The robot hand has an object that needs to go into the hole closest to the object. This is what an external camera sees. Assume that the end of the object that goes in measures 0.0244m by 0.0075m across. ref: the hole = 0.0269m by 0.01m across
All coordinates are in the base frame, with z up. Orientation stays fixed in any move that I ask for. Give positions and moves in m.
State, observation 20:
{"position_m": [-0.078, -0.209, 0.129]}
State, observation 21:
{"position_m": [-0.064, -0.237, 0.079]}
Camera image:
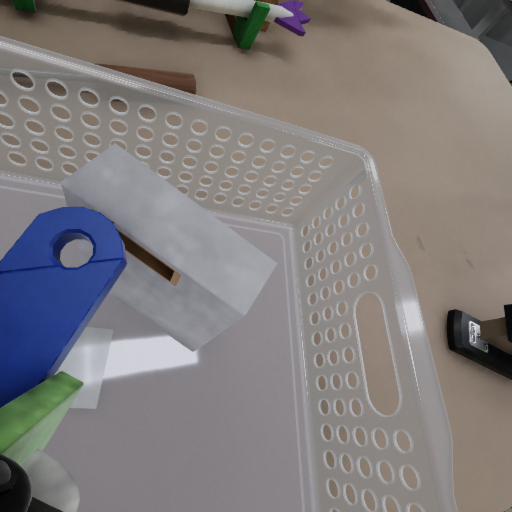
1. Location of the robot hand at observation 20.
[-0.078, -0.209, 0.129]
